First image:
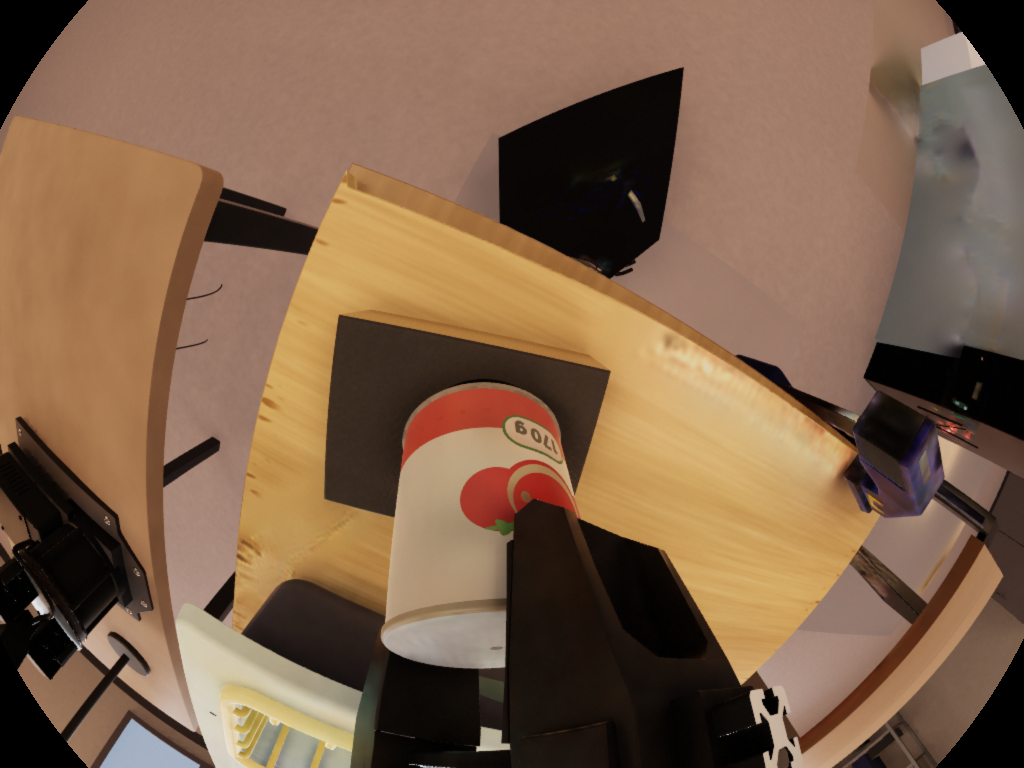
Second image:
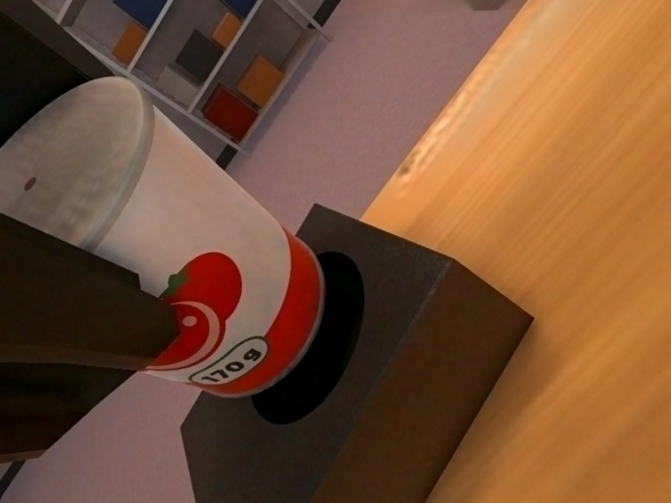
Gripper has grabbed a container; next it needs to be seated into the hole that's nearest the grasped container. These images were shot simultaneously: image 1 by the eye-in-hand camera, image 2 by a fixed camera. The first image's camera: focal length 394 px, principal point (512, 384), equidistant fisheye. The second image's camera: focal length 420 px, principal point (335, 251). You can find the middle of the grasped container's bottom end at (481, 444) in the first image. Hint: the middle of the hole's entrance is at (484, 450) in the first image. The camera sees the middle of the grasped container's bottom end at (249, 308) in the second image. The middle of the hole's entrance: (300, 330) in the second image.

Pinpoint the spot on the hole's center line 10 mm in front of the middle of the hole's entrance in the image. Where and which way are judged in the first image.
(483, 462)

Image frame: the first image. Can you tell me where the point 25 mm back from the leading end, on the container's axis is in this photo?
(486, 516)

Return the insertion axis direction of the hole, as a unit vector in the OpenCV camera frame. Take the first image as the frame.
[-0.03, -0.23, 0.97]

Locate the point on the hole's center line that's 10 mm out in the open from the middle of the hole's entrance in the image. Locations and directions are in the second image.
(270, 317)

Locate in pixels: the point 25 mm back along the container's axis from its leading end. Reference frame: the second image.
(183, 271)

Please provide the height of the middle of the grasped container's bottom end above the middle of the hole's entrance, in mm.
13

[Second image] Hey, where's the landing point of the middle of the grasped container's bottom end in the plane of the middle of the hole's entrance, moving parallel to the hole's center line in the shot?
(287, 325)

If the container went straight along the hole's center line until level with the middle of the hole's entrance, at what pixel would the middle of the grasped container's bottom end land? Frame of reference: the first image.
(483, 429)

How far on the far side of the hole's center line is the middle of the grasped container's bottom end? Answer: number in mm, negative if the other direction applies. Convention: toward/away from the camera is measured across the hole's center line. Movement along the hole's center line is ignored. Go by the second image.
7

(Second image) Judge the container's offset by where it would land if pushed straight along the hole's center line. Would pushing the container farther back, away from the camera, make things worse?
Yes

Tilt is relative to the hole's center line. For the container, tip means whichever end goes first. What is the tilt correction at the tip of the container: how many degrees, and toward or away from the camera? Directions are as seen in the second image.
24° toward the camera

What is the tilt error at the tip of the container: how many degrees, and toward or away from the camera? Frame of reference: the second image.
24° away from the camera
